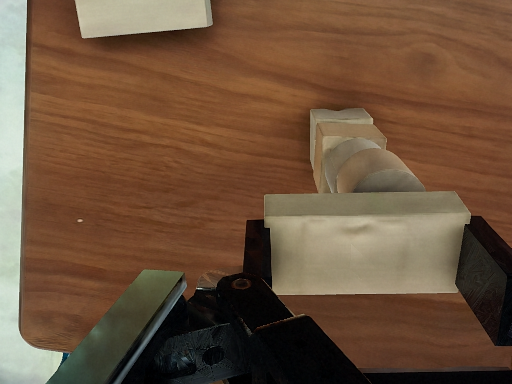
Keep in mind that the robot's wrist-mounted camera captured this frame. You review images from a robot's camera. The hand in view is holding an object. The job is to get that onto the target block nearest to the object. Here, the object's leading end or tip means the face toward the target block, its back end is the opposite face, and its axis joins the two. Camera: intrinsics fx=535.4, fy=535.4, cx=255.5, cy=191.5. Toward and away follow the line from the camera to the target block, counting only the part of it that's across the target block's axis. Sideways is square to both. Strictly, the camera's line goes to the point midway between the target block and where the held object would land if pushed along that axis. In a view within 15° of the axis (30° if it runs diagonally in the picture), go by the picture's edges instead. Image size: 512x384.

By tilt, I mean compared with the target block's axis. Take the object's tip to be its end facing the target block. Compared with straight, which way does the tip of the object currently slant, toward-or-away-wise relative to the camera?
Toward the camera

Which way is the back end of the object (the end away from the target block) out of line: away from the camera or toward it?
Away from the camera
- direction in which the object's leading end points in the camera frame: [0.02, -0.44, 0.90]
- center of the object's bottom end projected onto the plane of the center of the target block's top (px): (350, 215)
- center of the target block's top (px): (388, 208)

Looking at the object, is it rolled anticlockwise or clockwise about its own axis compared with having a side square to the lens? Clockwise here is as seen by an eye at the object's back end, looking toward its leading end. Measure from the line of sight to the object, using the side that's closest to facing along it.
clockwise

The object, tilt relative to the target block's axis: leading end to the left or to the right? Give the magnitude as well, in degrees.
right, 4°

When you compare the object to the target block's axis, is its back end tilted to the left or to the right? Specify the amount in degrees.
left, 4°
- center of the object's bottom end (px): (356, 231)
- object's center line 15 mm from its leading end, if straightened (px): (365, 250)
